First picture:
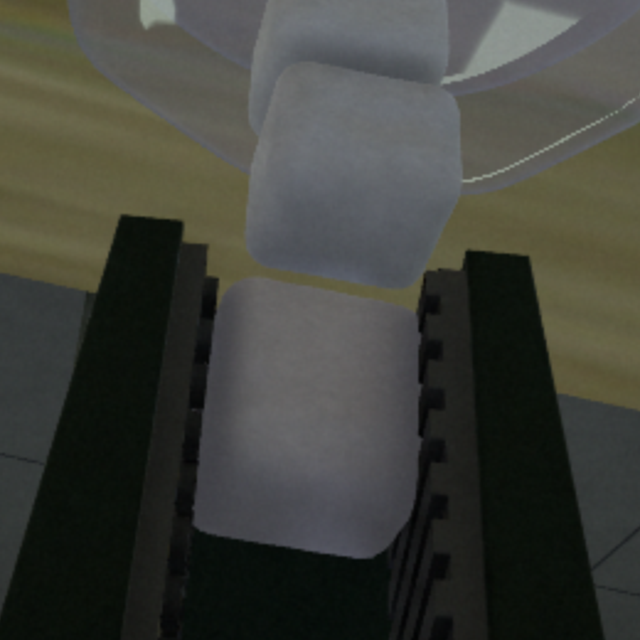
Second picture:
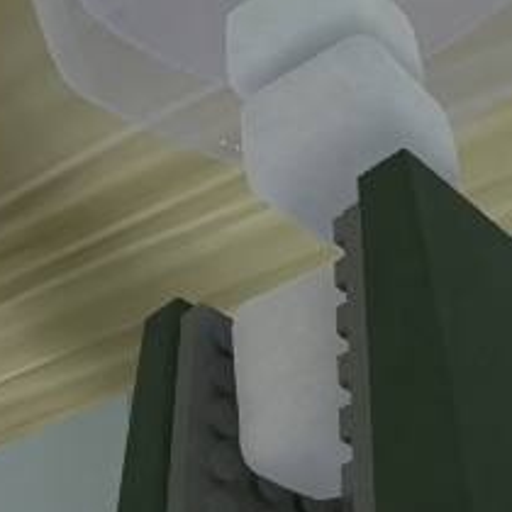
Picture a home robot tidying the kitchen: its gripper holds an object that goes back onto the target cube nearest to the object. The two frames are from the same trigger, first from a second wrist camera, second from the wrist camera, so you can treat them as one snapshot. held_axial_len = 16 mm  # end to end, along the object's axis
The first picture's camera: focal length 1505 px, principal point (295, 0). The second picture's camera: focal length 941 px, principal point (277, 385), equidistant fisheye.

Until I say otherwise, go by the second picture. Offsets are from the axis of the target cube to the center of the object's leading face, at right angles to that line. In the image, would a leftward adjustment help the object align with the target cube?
No
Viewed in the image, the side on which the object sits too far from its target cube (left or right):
Left
